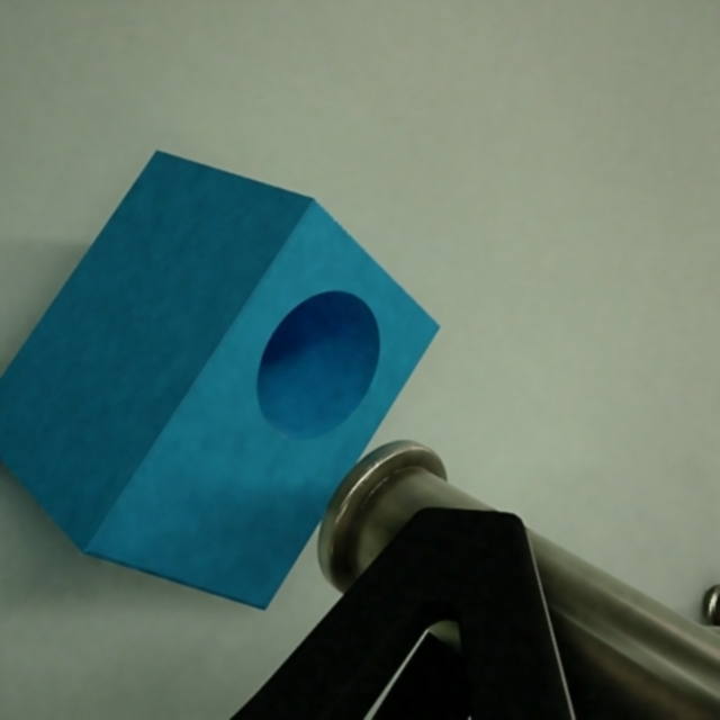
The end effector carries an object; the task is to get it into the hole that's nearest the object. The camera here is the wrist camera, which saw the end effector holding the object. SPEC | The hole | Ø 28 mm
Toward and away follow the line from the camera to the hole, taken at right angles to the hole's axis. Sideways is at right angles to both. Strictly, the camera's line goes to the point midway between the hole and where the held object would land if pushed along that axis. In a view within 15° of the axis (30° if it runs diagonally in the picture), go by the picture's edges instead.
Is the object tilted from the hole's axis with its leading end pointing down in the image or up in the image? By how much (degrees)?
down, 1 degree

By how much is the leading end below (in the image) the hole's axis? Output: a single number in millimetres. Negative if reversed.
16.2

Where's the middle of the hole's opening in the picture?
x=322, y=367

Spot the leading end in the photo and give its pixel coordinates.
x=378, y=514

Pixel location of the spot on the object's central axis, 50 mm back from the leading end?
x=676, y=708

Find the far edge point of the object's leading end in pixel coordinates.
x=418, y=534

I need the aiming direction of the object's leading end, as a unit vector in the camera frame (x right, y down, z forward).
[-0.67, -0.32, 0.67]

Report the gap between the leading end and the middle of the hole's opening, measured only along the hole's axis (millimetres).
24.3 mm

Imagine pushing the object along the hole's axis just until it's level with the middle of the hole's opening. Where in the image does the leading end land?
x=286, y=452

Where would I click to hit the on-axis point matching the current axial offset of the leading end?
x=420, y=419

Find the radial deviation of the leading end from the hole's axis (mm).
16.5 mm
